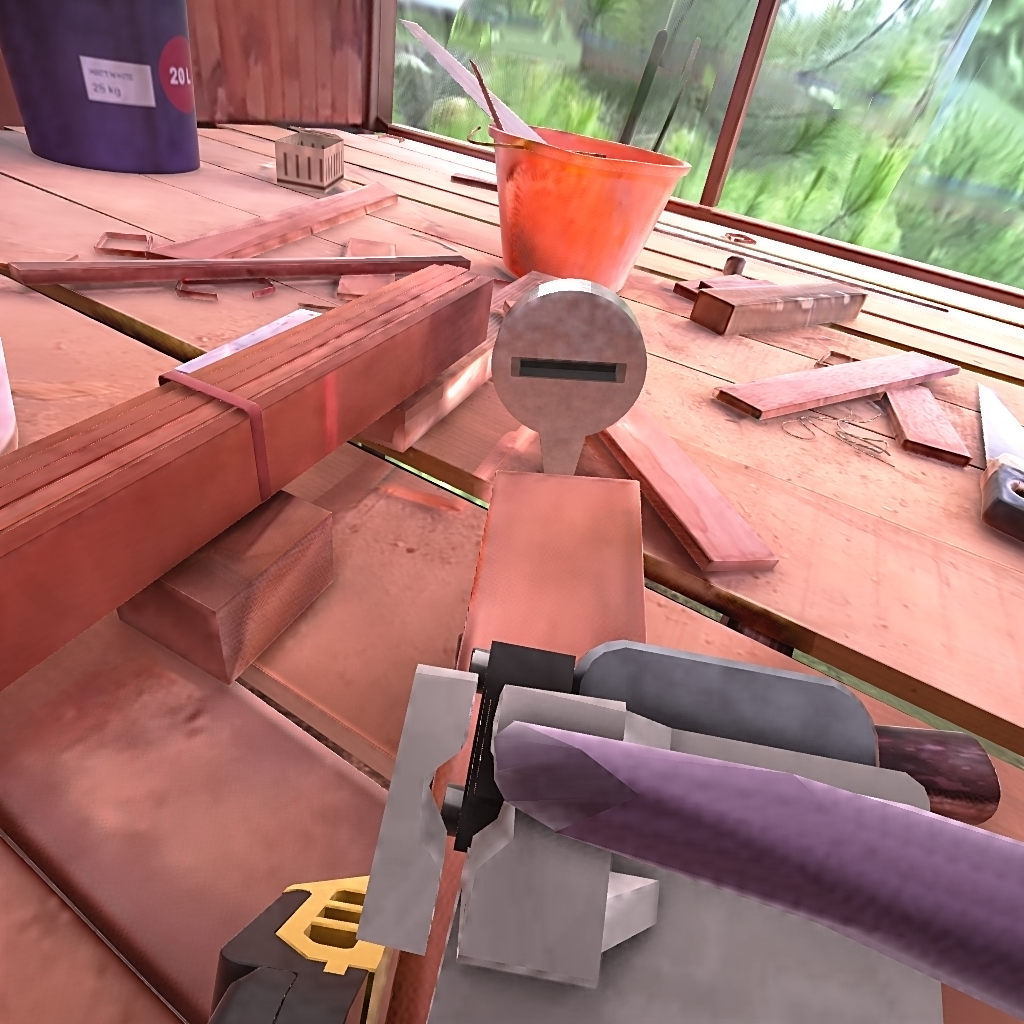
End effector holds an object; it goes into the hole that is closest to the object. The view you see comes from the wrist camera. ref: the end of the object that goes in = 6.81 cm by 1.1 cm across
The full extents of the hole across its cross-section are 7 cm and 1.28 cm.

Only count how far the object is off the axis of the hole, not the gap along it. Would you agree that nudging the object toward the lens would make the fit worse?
Yes
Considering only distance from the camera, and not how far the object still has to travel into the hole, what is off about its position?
It is too close to the camera
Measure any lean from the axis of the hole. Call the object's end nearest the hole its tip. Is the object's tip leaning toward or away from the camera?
It's leaning toward the camera.
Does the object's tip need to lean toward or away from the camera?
It needs to lean away from the camera.
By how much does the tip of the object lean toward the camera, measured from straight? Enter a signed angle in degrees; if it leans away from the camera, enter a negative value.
5.0°
